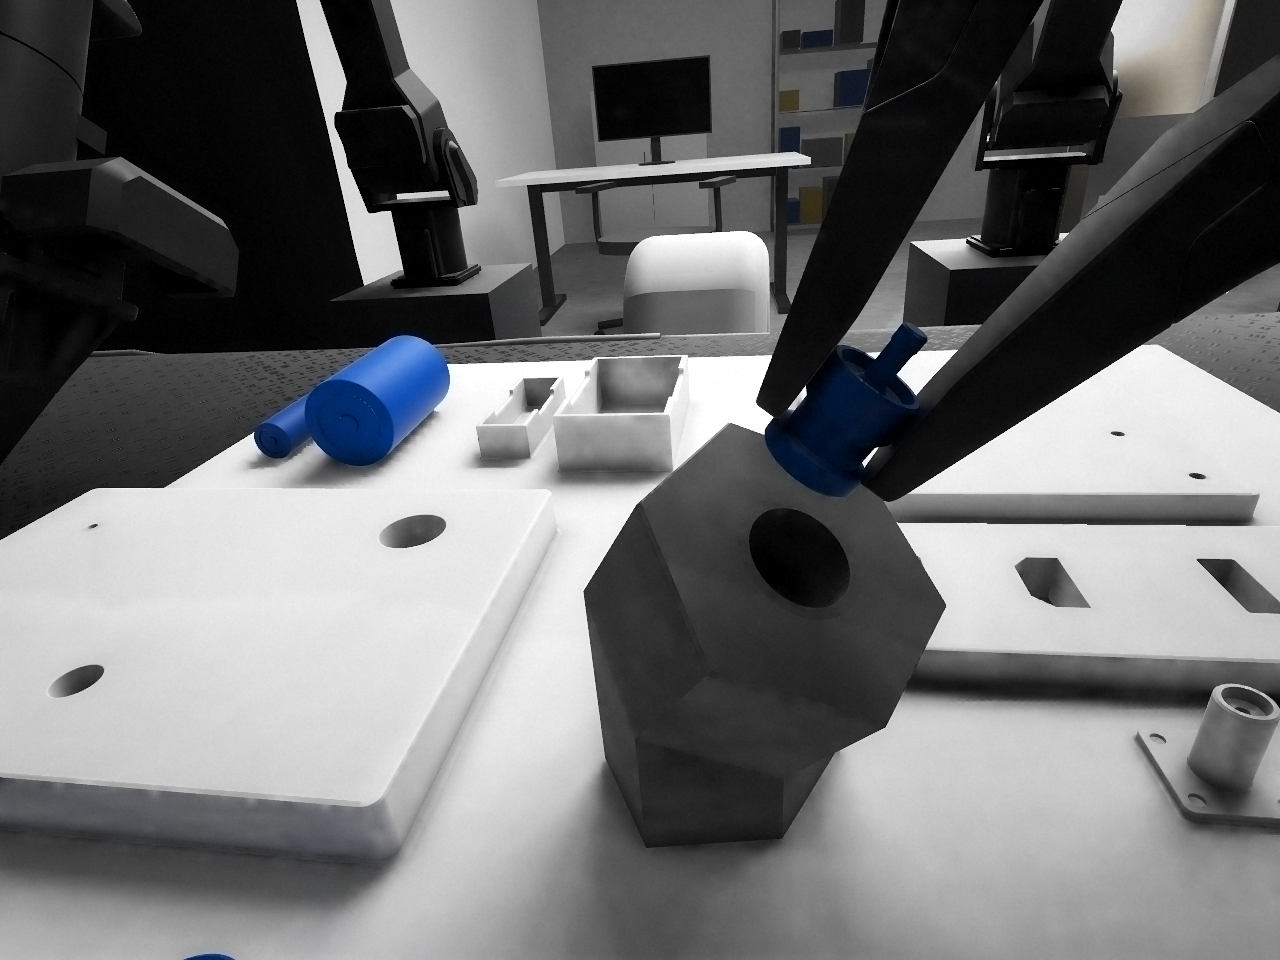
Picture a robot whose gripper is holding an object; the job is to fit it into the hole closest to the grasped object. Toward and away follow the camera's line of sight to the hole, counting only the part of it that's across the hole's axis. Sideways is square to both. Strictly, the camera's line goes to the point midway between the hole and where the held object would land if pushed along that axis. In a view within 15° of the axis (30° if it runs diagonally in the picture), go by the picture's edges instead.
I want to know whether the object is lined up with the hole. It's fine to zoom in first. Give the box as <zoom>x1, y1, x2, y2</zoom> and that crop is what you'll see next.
<zoom>640, 280, 1060, 700</zoom>
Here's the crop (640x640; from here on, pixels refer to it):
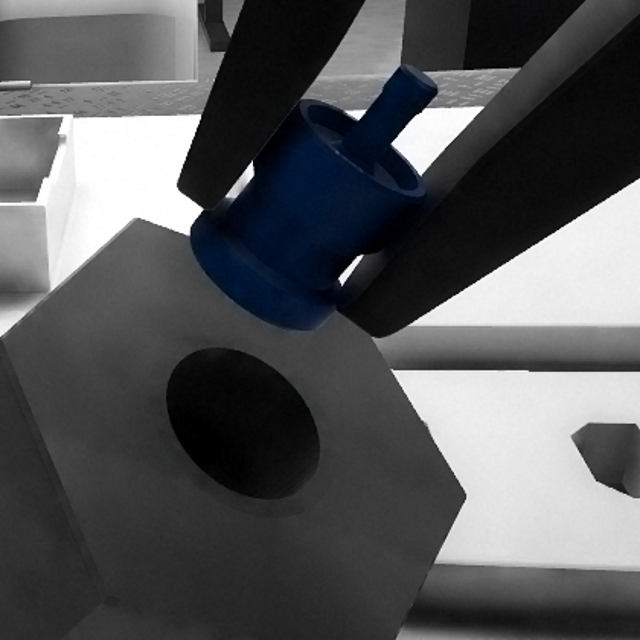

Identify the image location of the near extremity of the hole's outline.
[200, 469]

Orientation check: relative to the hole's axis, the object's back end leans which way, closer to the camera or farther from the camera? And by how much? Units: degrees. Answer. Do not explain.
Farther, 17 deg

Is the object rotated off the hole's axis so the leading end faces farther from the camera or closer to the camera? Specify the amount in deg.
Closer, 17 deg

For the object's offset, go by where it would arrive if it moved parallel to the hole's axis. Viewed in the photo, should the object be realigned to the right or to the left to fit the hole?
Right

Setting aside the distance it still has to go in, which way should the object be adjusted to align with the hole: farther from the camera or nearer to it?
Nearer

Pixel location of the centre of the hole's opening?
[244, 420]

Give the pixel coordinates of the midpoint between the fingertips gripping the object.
[283, 268]

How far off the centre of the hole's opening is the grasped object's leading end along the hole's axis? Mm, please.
7.1 mm

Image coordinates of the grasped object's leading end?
[254, 276]

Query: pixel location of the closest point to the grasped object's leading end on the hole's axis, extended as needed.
[286, 379]

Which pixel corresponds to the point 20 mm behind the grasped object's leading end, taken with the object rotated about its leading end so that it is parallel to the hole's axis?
[387, 124]

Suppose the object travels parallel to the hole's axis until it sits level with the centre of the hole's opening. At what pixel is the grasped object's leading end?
[216, 319]
